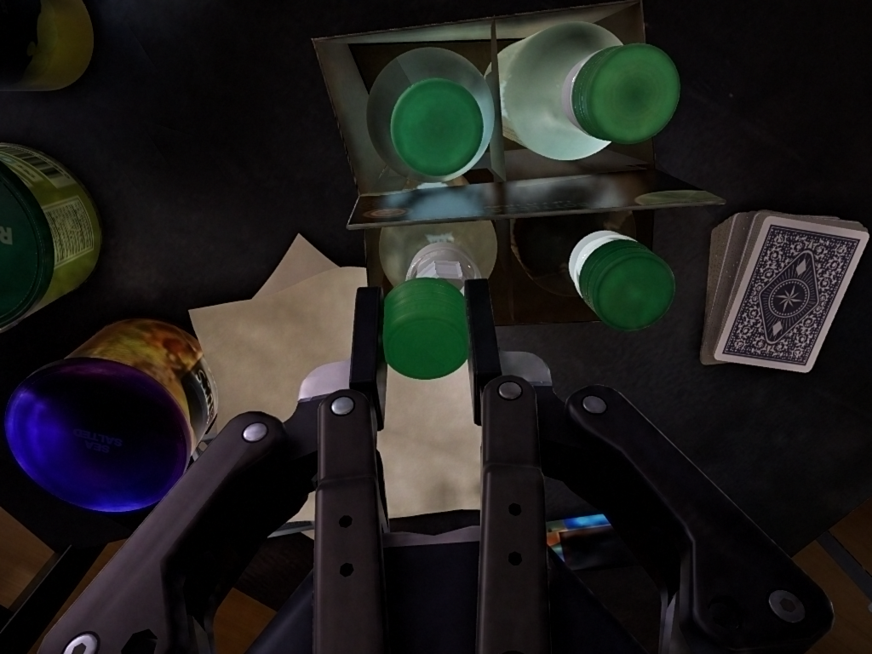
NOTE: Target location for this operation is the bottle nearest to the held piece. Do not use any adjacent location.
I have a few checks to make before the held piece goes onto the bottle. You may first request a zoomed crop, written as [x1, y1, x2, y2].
[320, 220, 510, 410]
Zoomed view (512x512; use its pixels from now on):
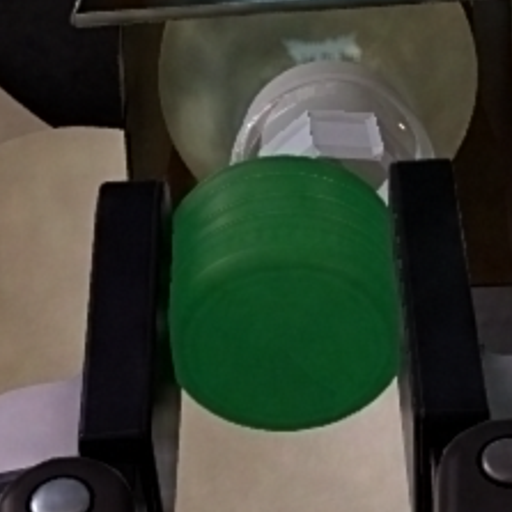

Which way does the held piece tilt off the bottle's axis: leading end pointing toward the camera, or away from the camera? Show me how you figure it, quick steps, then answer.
If it were straight, the held piece would be seen about 20° from end-on
It's seen about 37° from end-on
Its back end leans 37 - 20 = 17° away from the camera, so its leading end points toward the camera
Answer: Toward

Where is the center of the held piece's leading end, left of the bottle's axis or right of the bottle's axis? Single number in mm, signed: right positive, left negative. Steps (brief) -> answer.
Leading end at [281, 242], bottle at [341, 226]
Gap along the axis ≈ 3.6 mm
Pushed straight on, it lands at [281, 231]
Its miss has a component of 59.7 px left
Scale that way ≈ 8.96 px/mm
Offset = 59.7 / 8.96 = 6.7 mm
Answer: -6.7

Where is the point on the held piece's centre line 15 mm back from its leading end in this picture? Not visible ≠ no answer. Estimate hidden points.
[286, 330]

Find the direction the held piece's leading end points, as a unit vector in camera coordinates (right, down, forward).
[-0.04, -0.63, 0.78]
